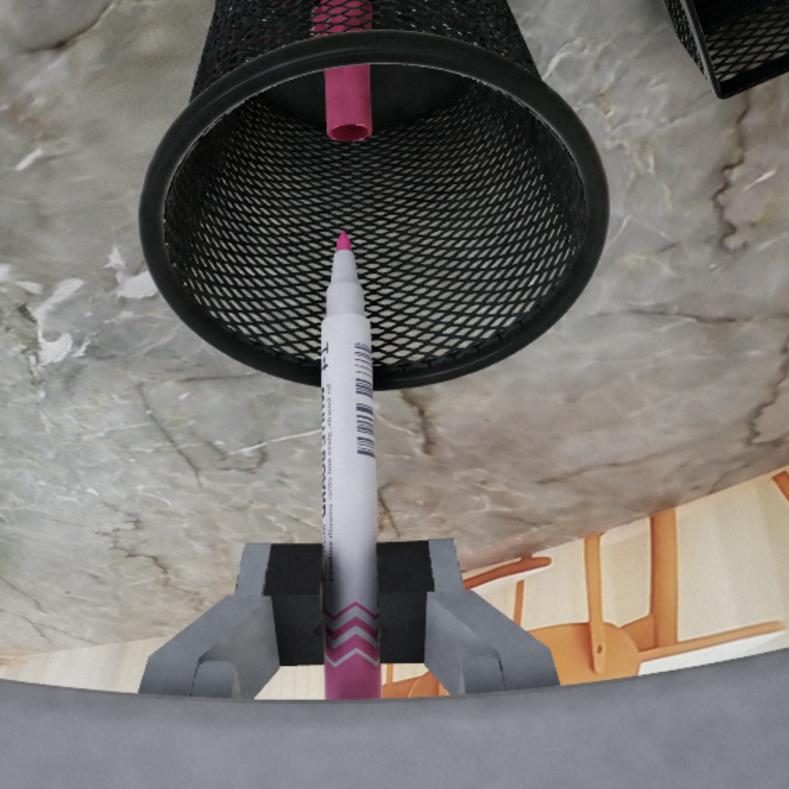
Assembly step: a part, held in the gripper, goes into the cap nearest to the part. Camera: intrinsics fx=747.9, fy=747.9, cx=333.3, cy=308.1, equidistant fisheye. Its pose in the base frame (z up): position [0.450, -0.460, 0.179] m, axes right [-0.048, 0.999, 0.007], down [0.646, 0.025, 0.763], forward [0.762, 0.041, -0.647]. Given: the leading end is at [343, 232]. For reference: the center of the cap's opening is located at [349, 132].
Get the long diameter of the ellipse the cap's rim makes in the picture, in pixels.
39
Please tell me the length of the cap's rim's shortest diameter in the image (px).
16
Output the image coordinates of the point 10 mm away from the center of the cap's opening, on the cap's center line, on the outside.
[351, 171]
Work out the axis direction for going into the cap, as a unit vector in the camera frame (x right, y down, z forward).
[-0.03, -0.98, 0.19]
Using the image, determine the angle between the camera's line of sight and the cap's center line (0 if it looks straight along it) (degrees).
65
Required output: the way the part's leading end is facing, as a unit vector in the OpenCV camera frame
[-0.01, -0.88, 0.47]
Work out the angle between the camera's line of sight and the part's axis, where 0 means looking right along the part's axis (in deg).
56
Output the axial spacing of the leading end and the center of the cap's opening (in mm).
23.3
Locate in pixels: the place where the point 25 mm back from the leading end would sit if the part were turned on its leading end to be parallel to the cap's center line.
[346, 337]
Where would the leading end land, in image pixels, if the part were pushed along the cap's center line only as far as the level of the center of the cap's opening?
[340, 141]
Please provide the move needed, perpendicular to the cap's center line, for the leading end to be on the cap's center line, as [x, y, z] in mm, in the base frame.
[-4.7, 1.9, 2.5]
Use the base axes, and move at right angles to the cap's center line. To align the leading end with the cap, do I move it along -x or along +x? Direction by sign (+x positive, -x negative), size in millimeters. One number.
-4.7
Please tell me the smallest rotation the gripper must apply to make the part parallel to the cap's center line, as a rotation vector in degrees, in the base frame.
[-2, 17, 0]
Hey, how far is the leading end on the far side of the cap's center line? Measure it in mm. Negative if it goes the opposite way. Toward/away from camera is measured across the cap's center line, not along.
5.1
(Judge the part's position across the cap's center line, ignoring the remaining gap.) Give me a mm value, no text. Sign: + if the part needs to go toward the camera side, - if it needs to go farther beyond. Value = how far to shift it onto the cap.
5.1
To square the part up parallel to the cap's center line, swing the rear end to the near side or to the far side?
far side
